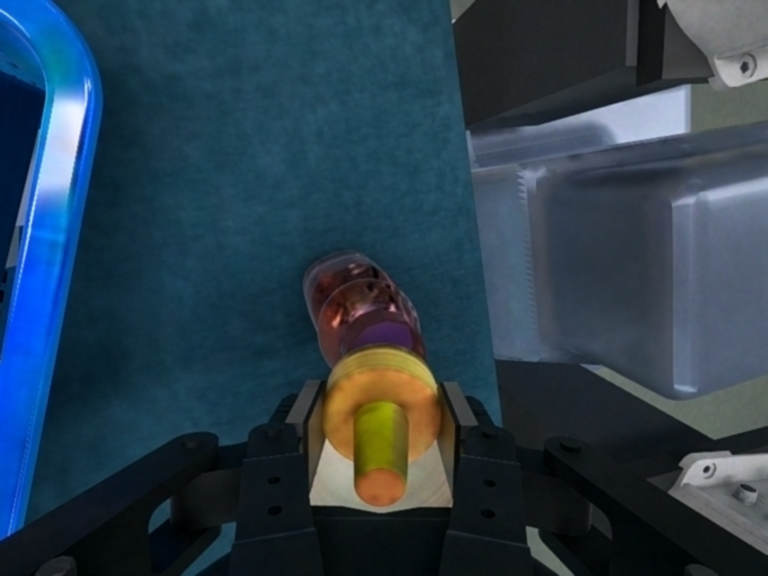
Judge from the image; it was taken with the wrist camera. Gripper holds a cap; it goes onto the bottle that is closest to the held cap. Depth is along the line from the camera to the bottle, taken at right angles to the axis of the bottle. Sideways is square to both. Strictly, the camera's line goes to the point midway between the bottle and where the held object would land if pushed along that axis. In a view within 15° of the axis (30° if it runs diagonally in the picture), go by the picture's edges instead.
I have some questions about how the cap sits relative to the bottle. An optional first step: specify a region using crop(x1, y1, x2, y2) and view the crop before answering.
crop(250, 290, 520, 560)
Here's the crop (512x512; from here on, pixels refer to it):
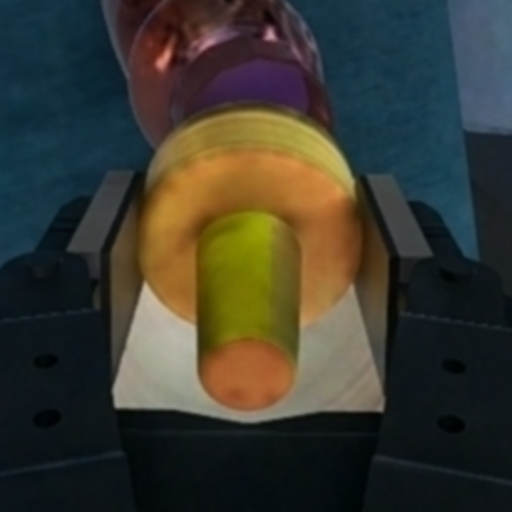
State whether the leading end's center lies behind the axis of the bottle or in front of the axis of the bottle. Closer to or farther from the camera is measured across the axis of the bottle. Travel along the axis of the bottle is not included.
Behind
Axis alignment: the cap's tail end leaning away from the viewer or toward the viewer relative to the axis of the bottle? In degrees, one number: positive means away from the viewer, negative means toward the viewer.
0
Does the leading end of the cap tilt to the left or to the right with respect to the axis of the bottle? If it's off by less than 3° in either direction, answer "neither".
Right
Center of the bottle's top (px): [258, 130]
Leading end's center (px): [249, 189]
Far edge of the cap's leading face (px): [295, 264]
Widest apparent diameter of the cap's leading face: 204 px
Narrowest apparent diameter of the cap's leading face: 175 px
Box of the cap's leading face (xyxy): [148, 98, 351, 273]
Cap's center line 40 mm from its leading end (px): [247, 337]
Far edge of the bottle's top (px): [294, 191]
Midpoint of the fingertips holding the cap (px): [249, 233]
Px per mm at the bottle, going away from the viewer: 4.1
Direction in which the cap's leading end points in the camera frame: [0.00, -0.34, 0.94]
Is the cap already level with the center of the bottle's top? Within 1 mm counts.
No
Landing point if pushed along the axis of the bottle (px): [231, 155]
